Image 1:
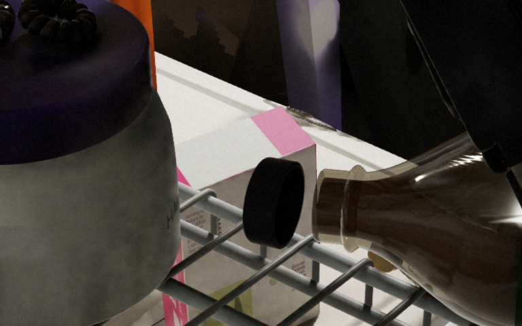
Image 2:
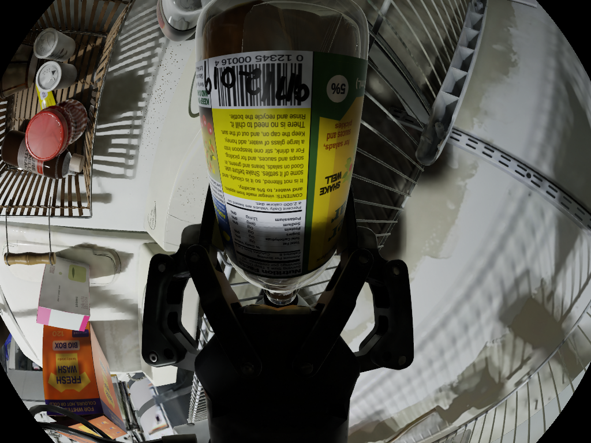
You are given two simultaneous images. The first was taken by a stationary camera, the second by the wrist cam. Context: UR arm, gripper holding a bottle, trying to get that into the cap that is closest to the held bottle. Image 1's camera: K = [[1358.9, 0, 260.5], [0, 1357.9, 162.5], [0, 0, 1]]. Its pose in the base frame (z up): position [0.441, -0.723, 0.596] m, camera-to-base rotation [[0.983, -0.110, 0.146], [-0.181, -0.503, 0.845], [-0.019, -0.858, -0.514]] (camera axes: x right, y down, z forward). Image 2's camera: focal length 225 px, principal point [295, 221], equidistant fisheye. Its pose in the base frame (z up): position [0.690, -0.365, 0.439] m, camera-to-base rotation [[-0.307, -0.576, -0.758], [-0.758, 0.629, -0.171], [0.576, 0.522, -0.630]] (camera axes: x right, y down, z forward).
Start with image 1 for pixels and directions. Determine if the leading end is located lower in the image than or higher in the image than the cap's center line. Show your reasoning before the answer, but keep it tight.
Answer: Leading end at [318, 204], cap at [289, 205]
Gap along the axis ≈ 9.8 mm
Pushed straight in, it lands at [291, 199]
Its miss has a component of 6.5 px up in the image
Scale that way ≈ 2.98 px/mm
Offset = 6.5 / 2.98 = 2.2 mm
=> Higher

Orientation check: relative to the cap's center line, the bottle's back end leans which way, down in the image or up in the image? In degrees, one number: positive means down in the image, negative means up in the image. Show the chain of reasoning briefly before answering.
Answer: Leading end at [318, 204]
50 mm back along its center line: [469, 219]
If it were straight, that would be at [464, 234]
The difference has a component of 15.5 px up in the image
At about 3.09 px/mm, that's 15.5 / 3.09 = 5.0 mm
Its back end leans asin(5.0 / 50) = 6° that way, so its leading end points down in the image
=> -6

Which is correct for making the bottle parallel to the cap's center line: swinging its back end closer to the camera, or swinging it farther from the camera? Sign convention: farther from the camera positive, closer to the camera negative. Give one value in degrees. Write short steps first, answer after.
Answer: If it were straight, the bottle would be seen about 73° from end-on
It's seen about 80° from end-on
Its back end leans 80 - 73 = 7° farther from the camera, so its leading end points closer to the camera
=> -7

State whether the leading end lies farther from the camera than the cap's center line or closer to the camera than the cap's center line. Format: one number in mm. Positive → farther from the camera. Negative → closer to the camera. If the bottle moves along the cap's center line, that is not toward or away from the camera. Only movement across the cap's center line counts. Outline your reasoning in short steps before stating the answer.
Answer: Image 1: leading end at [318, 204], cap at [289, 205]
Image 2: leading end at [281, 292], cap at [281, 297]
Let g be the gap along the axis, d the offset away from image 1's camera, and s the offset downward in image 1
s ≈ -2.2 mm
In image 1 it looks 9.5 mm out along the axis: 0.95 g + 0.31 d = 9.5
In image 2 it looks -0.4 mm across the axis (right is positive): -0.99 d - 0.12 s = -0.4
Solving: g = 9.8 mm, d = 0.7 mm
=> 0.7
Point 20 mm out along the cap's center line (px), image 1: [345, 217]
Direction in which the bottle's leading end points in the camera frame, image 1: [-0.97, -0.09, 0.22]
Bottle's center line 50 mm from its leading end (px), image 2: [281, 251]
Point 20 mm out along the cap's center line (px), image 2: [283, 283]
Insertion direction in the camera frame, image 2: [-0.15, 0.82, 0.55]
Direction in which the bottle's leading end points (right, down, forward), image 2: [-0.04, 0.77, 0.63]
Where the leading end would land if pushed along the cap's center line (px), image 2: [280, 299]

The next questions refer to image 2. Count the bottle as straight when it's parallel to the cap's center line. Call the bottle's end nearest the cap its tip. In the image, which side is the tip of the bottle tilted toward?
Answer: Right

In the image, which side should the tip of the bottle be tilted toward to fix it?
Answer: Left

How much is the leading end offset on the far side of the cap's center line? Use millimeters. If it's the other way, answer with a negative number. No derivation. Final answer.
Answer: -2.2
